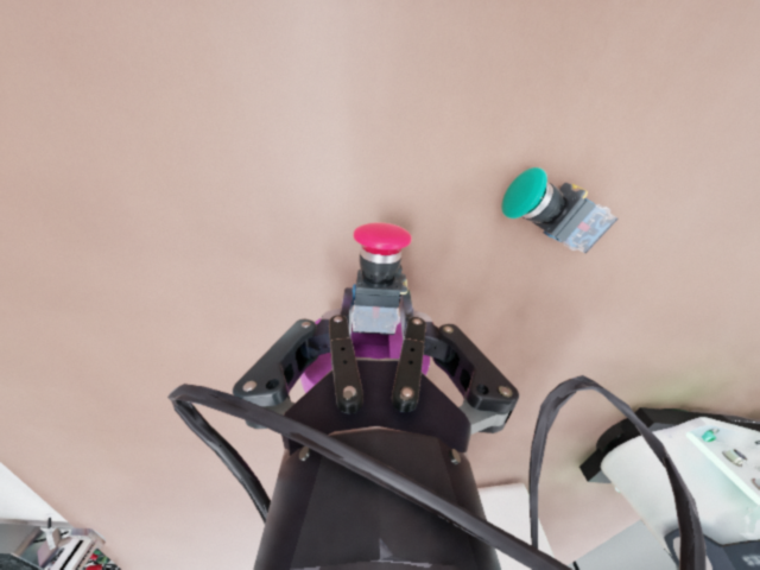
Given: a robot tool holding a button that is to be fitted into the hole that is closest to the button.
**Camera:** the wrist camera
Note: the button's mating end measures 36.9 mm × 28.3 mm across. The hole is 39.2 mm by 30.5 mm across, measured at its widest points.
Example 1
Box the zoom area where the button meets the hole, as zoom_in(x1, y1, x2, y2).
zoom_in(270, 170, 500, 400)
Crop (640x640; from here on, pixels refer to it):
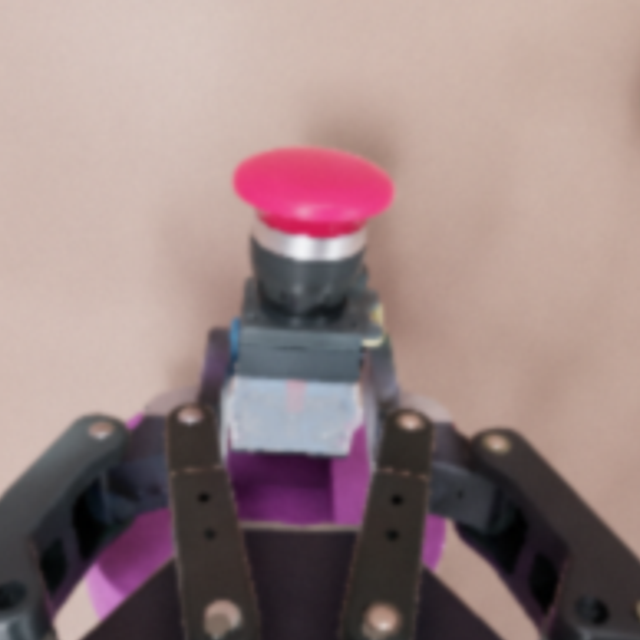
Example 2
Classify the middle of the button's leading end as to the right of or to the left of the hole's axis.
right
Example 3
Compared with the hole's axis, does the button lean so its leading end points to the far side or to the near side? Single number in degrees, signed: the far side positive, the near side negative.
0
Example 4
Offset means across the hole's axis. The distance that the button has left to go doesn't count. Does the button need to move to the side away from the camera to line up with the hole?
No
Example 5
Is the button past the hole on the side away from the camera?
Yes
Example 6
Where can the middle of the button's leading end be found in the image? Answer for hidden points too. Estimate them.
(289, 426)
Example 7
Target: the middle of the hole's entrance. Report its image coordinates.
(267, 487)
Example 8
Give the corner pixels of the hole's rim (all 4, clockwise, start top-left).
(205, 447), (331, 457), (335, 531), (193, 522)
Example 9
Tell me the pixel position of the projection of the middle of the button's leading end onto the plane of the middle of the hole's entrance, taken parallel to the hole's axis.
(284, 466)
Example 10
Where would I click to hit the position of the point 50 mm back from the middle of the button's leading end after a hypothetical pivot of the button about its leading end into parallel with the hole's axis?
(306, 275)
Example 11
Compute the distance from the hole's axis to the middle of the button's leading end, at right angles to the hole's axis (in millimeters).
10.5 mm
